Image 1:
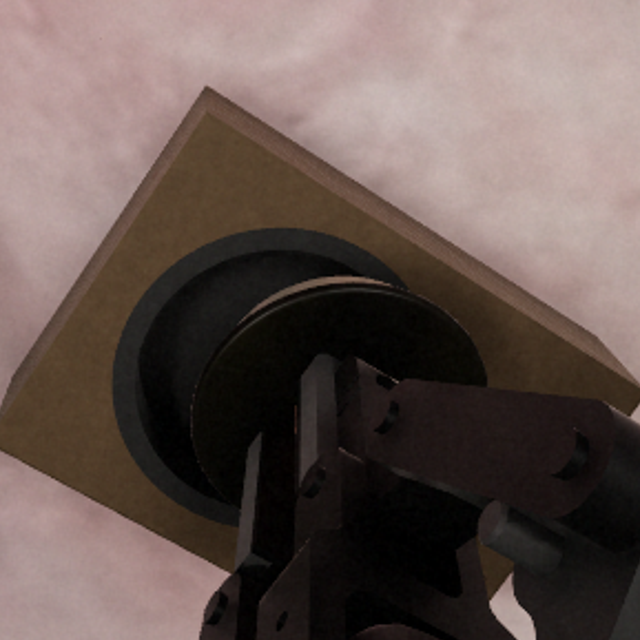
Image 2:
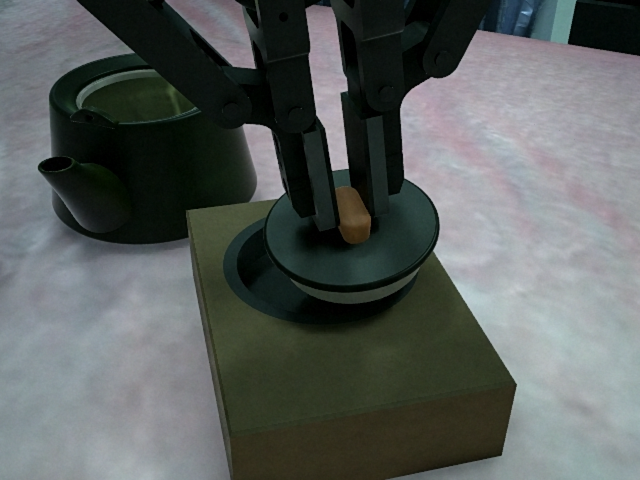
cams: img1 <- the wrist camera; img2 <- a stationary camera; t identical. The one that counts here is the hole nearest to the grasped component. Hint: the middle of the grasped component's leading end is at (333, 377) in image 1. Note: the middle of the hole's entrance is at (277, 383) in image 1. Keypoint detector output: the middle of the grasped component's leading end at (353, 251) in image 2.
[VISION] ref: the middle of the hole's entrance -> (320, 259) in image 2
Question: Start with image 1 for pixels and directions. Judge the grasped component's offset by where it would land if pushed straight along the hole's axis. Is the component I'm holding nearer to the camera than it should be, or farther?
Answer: It's nearer than it should be.

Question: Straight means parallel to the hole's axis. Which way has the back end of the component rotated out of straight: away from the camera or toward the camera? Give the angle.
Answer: Away from the camera, 10°
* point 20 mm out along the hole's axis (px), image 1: (284, 429)
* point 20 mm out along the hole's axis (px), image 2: (321, 212)
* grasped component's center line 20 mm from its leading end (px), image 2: (349, 208)
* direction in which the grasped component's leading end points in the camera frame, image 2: [0.09, 0.72, 0.69]
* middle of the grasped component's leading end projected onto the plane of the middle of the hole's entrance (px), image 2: (352, 267)
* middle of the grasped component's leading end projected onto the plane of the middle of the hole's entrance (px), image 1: (329, 363)

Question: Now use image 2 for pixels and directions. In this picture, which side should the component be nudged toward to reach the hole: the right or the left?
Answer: It should be nudged toward the left.

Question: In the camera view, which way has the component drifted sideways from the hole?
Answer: To the right
